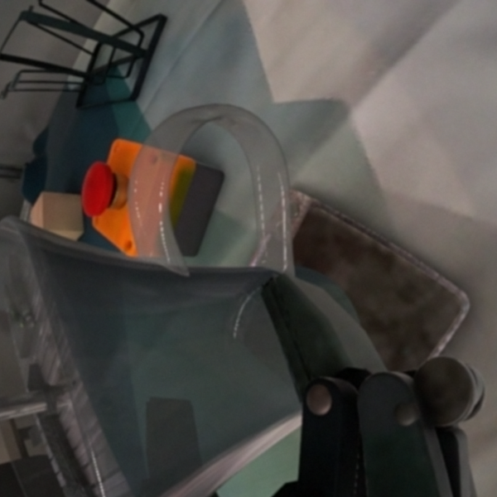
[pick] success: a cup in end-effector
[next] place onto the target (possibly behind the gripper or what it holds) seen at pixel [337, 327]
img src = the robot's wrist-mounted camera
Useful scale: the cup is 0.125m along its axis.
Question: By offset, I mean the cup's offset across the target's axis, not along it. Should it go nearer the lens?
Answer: Yes
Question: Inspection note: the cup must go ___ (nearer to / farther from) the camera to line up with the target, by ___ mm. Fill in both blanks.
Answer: Nearer to, 11.8 mm
